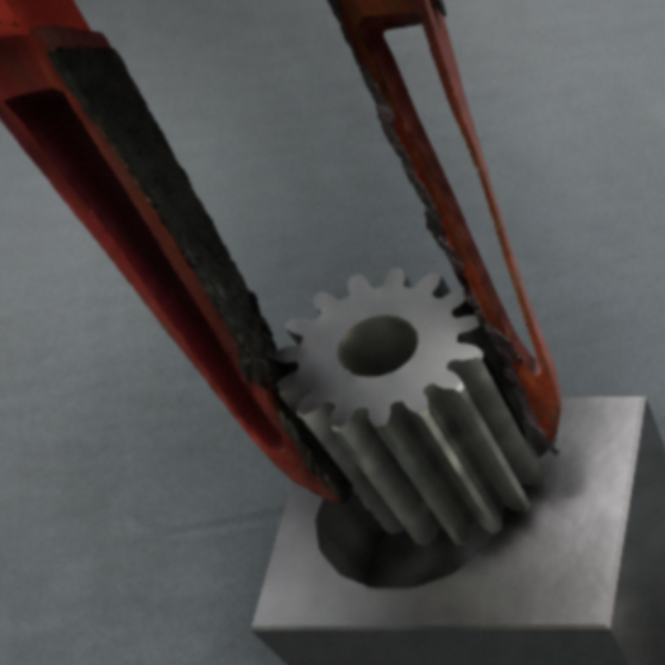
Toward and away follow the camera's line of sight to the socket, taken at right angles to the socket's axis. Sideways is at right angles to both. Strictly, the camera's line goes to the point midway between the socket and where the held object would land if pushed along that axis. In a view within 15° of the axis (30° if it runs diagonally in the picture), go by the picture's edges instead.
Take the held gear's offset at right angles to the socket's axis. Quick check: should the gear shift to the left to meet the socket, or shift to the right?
It should shift to the left.
